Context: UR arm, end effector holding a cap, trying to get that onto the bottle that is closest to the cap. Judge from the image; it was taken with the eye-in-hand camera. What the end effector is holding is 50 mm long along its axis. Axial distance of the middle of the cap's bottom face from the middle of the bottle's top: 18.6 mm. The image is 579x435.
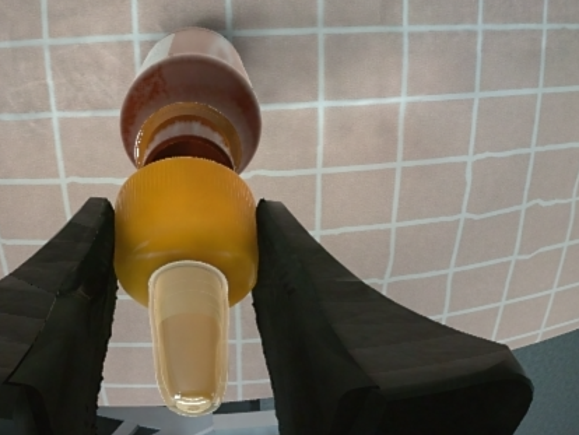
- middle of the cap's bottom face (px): (185, 211)
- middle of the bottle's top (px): (188, 179)
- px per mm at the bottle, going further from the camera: 3.5
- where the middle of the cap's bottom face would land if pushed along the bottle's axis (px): (186, 179)
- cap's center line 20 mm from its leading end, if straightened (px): (183, 257)
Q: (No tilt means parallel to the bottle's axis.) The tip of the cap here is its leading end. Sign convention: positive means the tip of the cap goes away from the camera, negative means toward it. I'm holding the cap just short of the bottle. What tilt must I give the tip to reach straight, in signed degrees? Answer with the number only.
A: 15.8
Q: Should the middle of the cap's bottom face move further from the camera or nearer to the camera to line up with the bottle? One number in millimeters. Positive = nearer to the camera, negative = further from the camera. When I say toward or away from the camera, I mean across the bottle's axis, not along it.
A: 0
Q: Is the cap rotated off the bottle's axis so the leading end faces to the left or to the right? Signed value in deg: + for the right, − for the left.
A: -1.6
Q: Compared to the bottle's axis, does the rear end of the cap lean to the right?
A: yes
